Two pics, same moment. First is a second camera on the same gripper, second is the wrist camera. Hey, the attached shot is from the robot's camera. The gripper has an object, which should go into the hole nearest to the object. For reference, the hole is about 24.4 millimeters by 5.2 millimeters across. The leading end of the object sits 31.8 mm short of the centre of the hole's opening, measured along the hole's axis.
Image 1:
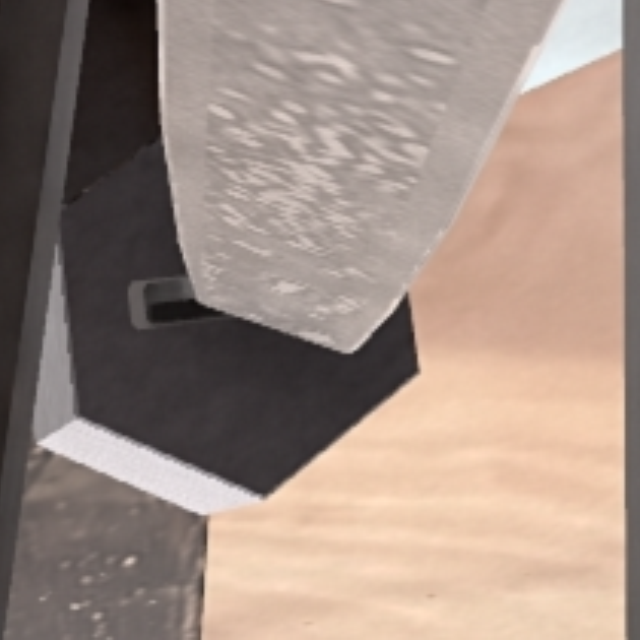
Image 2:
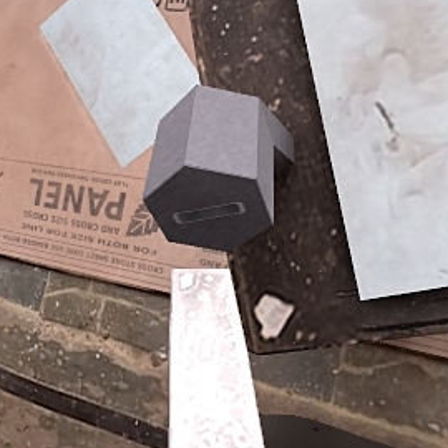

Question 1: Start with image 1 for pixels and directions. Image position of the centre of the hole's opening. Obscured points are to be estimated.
(239, 292)
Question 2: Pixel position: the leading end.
(277, 316)
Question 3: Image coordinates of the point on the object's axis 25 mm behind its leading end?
(285, 273)
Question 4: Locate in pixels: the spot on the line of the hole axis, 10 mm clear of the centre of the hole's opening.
(253, 283)
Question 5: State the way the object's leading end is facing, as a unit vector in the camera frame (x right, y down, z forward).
[-0.08, 0.38, 0.92]
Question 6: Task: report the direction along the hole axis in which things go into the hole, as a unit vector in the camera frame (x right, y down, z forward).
[-0.24, 0.31, 0.92]
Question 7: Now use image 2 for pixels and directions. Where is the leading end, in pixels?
(200, 271)
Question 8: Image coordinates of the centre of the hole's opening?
(208, 213)
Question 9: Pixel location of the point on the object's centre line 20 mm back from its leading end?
(205, 325)
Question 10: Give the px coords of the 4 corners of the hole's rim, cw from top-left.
(176, 214), (237, 203), (241, 212), (181, 222)
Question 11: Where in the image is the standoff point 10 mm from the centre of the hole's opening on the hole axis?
(206, 233)
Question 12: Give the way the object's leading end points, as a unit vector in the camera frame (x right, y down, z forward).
[-0.10, -0.79, 0.61]
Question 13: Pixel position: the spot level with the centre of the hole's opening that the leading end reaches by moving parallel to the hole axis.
(208, 201)
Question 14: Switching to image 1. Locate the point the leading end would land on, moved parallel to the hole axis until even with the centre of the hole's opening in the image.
(229, 343)
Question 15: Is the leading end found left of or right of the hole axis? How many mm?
1.1 mm left
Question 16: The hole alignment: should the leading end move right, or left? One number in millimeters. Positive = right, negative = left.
1.1
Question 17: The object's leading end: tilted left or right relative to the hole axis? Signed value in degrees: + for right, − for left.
9
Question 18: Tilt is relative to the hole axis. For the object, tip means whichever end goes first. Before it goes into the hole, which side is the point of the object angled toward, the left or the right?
It's angled toward the right.
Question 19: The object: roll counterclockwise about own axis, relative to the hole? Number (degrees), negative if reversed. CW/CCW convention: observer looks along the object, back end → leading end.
-27
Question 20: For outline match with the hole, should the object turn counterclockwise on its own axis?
Yes
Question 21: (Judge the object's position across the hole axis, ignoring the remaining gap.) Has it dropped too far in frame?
Yes
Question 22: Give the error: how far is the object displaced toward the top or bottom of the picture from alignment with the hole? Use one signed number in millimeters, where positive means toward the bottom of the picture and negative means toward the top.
+6.4 mm
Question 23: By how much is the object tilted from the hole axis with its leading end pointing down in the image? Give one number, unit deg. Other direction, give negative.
4
